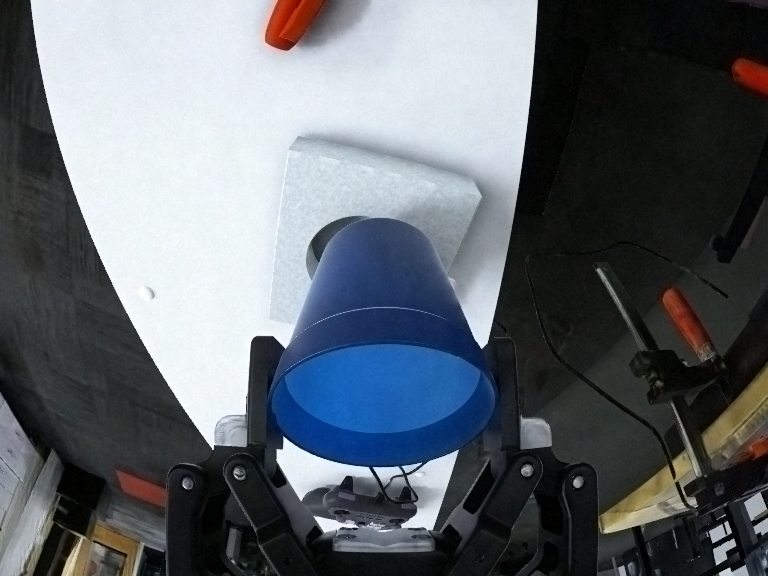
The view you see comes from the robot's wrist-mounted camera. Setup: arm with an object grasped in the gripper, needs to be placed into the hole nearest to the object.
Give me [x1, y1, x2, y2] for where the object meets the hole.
[100, 60, 540, 500]
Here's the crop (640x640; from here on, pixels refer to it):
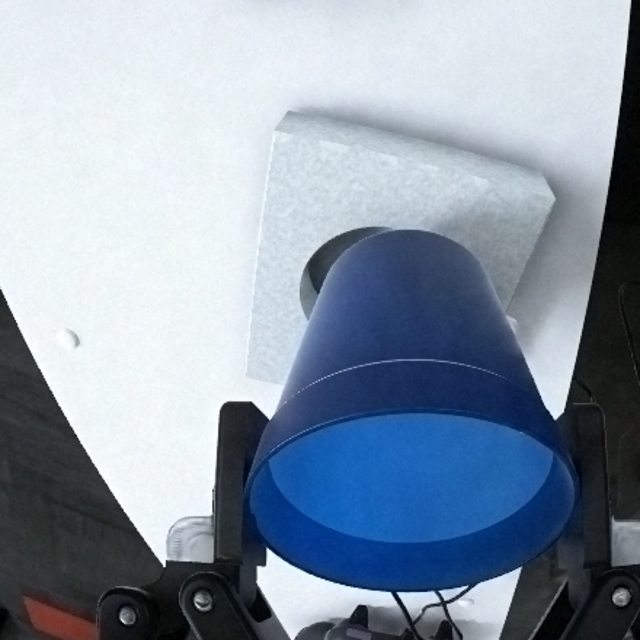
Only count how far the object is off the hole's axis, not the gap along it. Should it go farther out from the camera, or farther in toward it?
Farther out from the camera, 16 mm.
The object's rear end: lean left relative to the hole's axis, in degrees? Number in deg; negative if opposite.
-1
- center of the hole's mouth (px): (379, 298)
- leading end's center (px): (407, 301)
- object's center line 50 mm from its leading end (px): (409, 412)
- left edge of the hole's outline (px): (299, 295)
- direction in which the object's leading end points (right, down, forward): [-0.02, -0.63, 0.78]
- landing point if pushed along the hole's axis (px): (407, 264)
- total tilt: 1°
